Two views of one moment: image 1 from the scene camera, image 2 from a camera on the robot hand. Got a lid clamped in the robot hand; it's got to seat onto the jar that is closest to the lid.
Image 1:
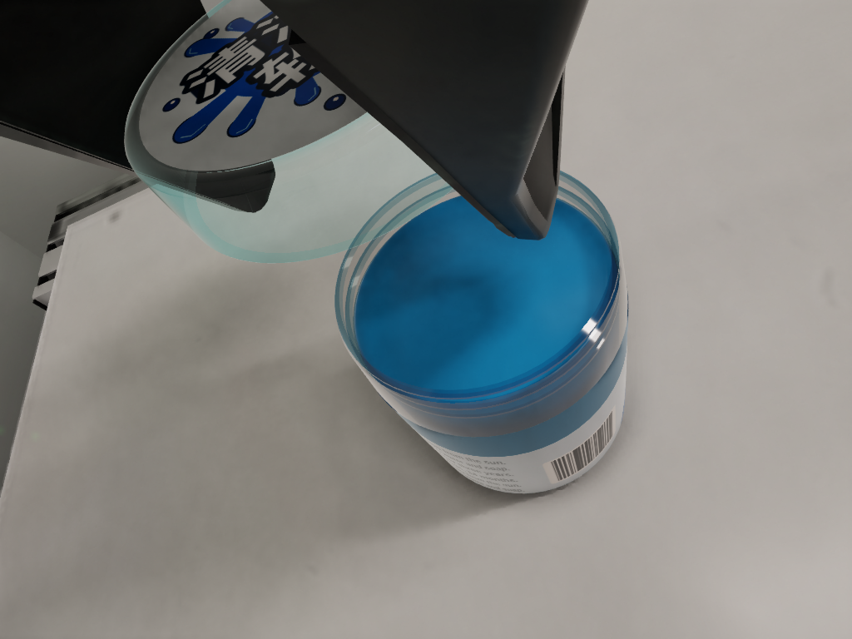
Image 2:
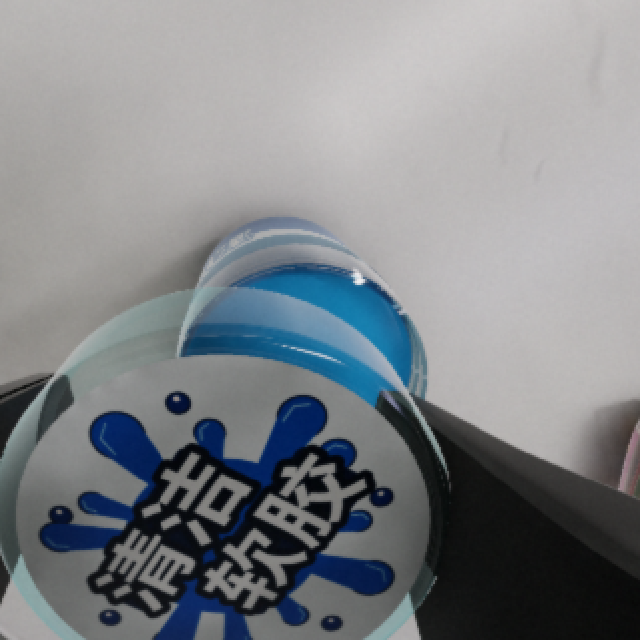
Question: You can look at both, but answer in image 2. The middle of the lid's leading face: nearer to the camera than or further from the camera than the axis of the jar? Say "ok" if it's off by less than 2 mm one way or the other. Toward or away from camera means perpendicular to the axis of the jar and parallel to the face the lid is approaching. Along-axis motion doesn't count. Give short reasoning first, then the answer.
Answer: Image 2: leading end at (228, 466), jar at (301, 389)
Image 1: leading end at (340, 119), jar at (465, 262)
Let g be the gap along the axis, d the offset away from image 2's camera, and s the offset to the right in image 2
s ≈ -16.5 mm
In image 2 it looks 10.0 mm out along the axis: 0.51 g + 0.85 d + 0.12 s = 10.0
In image 1 it looks 32.8 mm out along the axis: 0.65 g - 0.66 d - 0.39 s = 32.8
Solving: g = 34.1 mm, d = -6.4 mm
So: Nearer
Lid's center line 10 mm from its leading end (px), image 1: (313, 69)
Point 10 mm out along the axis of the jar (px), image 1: (452, 232)
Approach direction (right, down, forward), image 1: [0.31, 0.51, 0.80]
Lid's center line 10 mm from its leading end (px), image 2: (226, 510)
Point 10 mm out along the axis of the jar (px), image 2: (307, 412)
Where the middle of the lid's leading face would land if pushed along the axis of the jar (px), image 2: (233, 373)
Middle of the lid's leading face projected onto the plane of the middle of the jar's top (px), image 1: (404, 238)
